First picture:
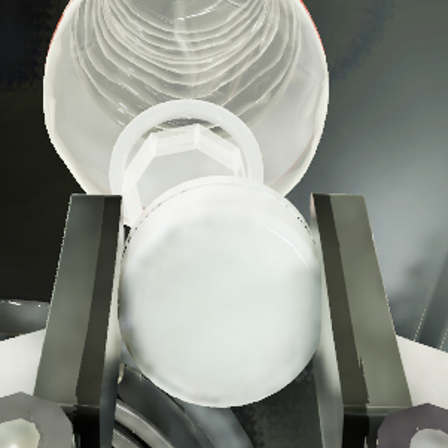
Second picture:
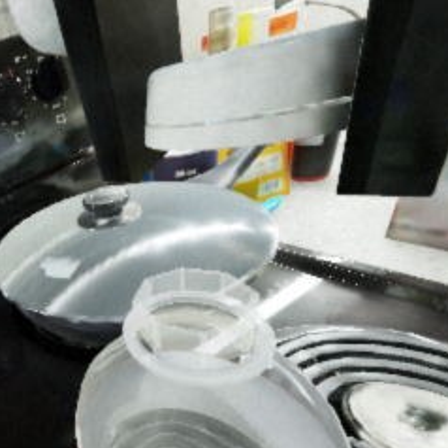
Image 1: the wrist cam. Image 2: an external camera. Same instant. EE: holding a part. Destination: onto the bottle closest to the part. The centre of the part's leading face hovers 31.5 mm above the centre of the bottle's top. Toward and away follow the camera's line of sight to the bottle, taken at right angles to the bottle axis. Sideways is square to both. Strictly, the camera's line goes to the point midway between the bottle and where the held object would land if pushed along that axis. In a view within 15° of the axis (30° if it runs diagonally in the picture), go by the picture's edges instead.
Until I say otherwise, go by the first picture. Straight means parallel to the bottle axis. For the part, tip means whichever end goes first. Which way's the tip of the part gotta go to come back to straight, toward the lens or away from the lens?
Toward
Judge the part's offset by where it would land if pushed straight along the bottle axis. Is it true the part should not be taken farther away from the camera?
No
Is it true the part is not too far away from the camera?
Yes
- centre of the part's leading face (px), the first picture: (219,271)
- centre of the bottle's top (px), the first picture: (187,201)
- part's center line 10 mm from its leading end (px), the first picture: (220,303)
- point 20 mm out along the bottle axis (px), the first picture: (185,264)
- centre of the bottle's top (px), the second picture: (192,297)
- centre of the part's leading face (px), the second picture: (244,131)
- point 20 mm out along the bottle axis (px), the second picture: (192,211)
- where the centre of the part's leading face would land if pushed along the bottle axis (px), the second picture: (232,288)
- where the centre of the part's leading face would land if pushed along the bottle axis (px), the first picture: (215,170)
